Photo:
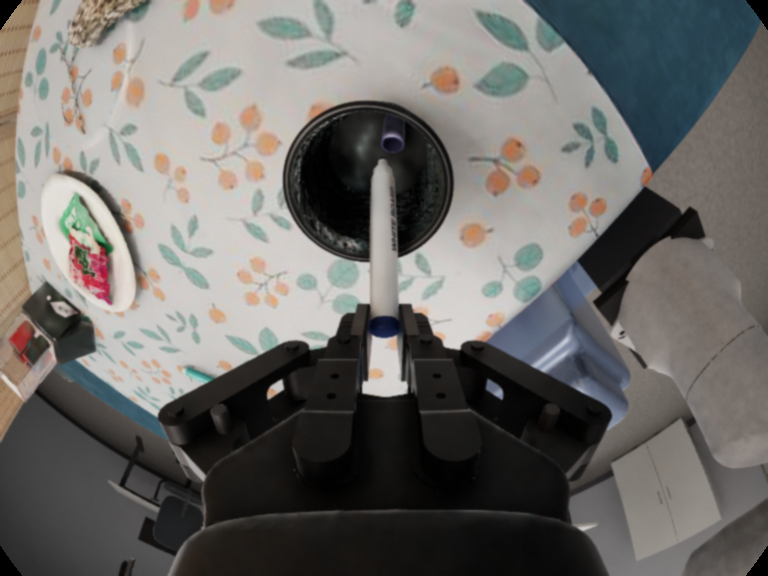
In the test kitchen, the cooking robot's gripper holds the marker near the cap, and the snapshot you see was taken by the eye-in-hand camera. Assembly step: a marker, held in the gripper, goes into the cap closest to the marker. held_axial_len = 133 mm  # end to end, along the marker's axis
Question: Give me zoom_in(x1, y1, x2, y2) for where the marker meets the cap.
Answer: zoom_in(330, 130, 430, 230)
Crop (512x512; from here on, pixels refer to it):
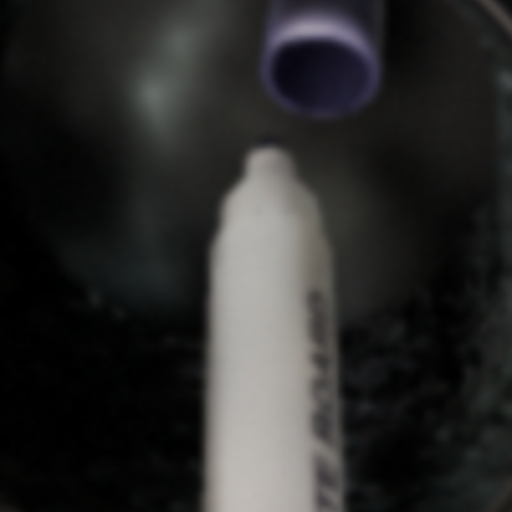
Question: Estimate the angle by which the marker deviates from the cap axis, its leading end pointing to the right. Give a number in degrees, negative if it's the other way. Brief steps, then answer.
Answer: Leading end at [269, 141]
50 mm back along its center line: [272, 385]
If it were straight, that would be at [238, 426]
The difference has a component of 30.0 px to the right
At about 8.36 px/mm, that's 30.0 / 8.36 = 3.6 mm
Its rear end leans asin(3.6 / 50) = 4° that way, so its leading end points to the left
So: -4
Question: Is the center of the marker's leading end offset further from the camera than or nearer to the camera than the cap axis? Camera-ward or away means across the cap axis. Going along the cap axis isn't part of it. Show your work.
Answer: Leading end at [269, 141], cap at [320, 75]
Gap along the axis ≈ 3.6 mm
Pushed straight in, it lands at [271, 123]
Its miss has a component of 52.0 px further from the camera
Scale that way ≈ 5.15 px/mm
Offset = 52.0 / 5.15 = 10.1 mm
So: further
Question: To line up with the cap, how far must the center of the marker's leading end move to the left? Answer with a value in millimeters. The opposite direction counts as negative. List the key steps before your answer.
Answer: Leading end at [269, 141], cap at [320, 75]
Gap along the axis ≈ 3.6 mm
Pushed straight in, it lands at [271, 123]
Its miss has a component of 44.5 px to the left
Scale that way ≈ 7.26 px/mm
Offset = 44.5 / 7.26 = 6.1 mm
So: -6.1
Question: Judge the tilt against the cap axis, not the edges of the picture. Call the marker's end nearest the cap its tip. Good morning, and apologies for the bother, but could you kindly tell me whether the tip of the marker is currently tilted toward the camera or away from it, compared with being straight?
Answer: Away
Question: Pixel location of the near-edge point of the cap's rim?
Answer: [324, 39]
